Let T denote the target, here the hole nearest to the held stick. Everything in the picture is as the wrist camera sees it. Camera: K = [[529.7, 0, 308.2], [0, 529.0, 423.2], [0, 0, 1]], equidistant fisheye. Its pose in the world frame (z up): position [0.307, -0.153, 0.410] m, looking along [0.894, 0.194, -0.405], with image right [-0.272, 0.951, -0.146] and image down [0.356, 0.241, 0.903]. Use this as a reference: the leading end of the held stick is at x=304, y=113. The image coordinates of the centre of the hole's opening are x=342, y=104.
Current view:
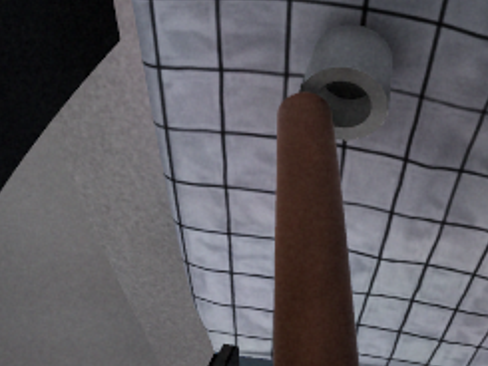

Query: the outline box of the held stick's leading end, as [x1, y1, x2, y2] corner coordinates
[277, 90, 331, 134]
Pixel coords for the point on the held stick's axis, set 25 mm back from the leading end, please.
x=305, y=140
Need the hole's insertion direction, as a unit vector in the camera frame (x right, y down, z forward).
[0.15, -0.90, 0.40]
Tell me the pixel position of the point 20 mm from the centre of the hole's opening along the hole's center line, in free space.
x=338, y=126
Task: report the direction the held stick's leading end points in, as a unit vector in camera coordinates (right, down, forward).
[-0.02, -0.90, 0.43]
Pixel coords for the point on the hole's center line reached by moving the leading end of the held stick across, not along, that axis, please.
x=342, y=107
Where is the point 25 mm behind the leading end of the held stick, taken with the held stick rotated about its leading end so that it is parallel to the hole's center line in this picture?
x=295, y=141
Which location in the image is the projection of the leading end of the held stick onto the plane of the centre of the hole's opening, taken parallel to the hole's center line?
x=305, y=110
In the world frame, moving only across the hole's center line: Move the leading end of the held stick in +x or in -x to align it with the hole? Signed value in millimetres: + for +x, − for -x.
-9.7
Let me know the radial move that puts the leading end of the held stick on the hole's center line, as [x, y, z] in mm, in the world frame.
[-9.7, 15.8, 0.0]
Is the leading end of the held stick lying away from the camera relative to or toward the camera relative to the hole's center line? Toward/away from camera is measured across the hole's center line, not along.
Away
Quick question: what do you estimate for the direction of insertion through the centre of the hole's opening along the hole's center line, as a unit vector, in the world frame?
[0.00, 0.00, -1.00]
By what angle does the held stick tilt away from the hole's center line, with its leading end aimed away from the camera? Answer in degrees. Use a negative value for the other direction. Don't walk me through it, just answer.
3
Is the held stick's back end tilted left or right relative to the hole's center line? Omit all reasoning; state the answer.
Right
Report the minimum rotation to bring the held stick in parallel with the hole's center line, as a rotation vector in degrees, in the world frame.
[9, 4, 0]
